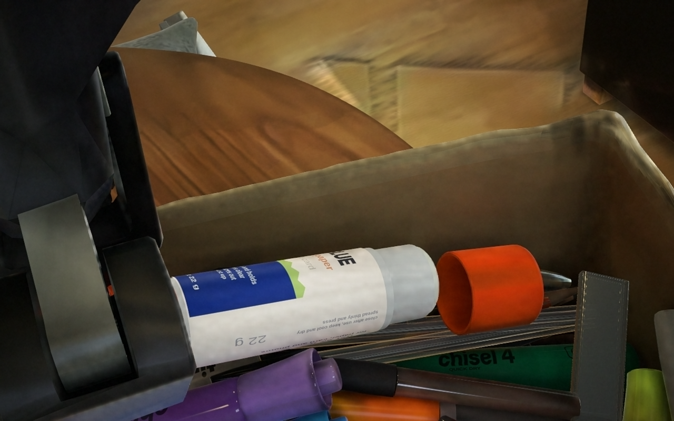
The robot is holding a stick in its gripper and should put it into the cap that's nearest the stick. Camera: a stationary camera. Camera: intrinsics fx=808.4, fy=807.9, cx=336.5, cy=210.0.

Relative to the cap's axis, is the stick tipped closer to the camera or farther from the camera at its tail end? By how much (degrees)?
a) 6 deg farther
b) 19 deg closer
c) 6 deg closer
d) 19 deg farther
c
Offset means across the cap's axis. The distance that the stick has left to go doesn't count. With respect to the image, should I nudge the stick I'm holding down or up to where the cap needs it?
down
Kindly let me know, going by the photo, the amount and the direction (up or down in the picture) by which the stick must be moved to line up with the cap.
Down, 5.5 mm
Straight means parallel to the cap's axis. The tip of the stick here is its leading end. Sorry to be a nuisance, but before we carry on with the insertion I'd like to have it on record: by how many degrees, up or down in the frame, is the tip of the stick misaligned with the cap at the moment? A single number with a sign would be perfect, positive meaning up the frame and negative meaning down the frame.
+3°
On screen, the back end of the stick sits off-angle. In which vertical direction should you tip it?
Up
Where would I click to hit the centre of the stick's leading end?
(421, 279)
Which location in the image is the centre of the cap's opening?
(452, 293)
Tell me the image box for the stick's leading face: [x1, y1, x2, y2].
[403, 246, 441, 313]
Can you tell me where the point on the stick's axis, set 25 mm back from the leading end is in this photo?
(352, 291)
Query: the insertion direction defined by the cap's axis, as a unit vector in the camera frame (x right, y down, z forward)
[0.94, -0.07, 0.33]
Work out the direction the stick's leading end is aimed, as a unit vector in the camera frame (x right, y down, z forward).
[0.90, -0.10, 0.43]
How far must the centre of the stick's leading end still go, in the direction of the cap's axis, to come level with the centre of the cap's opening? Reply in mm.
9.6 mm
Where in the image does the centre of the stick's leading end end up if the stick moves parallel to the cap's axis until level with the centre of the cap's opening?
(448, 276)
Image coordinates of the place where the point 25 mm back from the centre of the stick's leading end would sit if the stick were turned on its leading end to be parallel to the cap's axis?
(348, 288)
